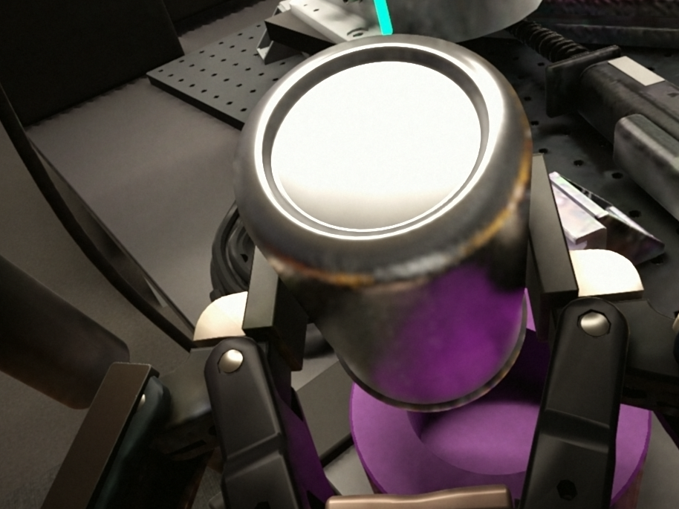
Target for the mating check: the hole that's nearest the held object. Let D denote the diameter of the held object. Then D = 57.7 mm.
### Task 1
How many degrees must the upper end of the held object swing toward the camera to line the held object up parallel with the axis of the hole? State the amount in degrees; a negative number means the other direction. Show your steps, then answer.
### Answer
If it were straight, the held object would be seen about 43° from end-on
It's seen about 22° from end-on
Its upper end leans 43 - 22 = 21° toward the camera, so its bottom points away from the camera
=> -21

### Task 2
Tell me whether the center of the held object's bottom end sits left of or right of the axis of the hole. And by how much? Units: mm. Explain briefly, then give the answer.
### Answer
Bottom at (425, 310), hole at (491, 389)
Gap along the axis ≈ 41.6 mm
Pushed straight in, it lands at (442, 393)
Its miss has a component of 49.0 px left
Scale that way ≈ 3.0 px/mm
Offset = 49.0 / 3.0 = 16.3 mm
=> Left, 16.3 mm

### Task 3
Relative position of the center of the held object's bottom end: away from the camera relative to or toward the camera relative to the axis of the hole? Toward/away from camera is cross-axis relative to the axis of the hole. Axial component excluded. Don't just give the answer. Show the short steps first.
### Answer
Bottom at (425, 310), hole at (491, 389)
Gap along the axis ≈ 41.6 mm
Pushed straight in, it lands at (442, 393)
Its miss has a component of 2.3 px away from the camera
Scale that way ≈ 2.56 px/mm
Offset = 2.3 / 2.56 = 0.9 mm
=> Away

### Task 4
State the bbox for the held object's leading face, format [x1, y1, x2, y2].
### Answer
[330, 224, 527, 411]

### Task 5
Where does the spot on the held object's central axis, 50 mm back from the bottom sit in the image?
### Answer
(400, 229)

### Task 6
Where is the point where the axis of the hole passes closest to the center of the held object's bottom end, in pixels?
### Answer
(481, 305)
